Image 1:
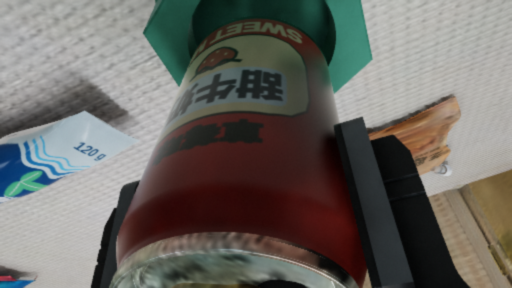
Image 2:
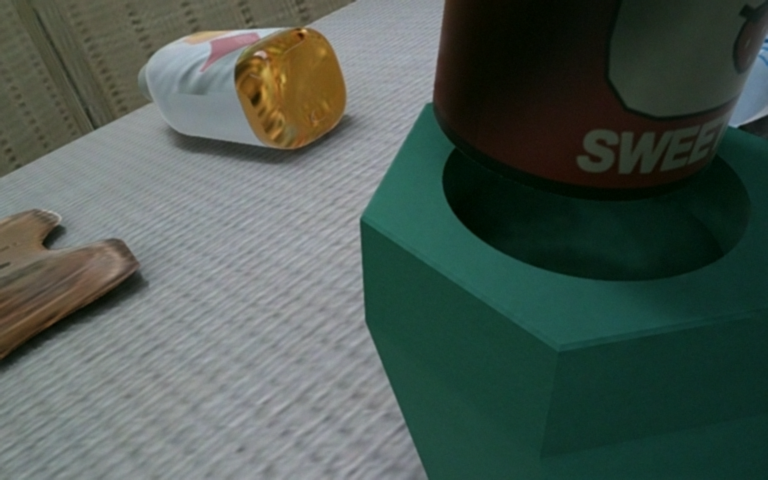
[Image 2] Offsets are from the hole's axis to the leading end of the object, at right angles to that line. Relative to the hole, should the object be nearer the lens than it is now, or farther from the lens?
Nearer

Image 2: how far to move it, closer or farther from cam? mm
closer, 10.0 mm

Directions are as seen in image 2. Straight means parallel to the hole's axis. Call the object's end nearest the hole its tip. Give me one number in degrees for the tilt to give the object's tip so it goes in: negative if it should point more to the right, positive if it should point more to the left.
-6°

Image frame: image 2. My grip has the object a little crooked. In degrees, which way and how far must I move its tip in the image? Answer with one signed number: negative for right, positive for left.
-6°

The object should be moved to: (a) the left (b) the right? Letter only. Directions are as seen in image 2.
b
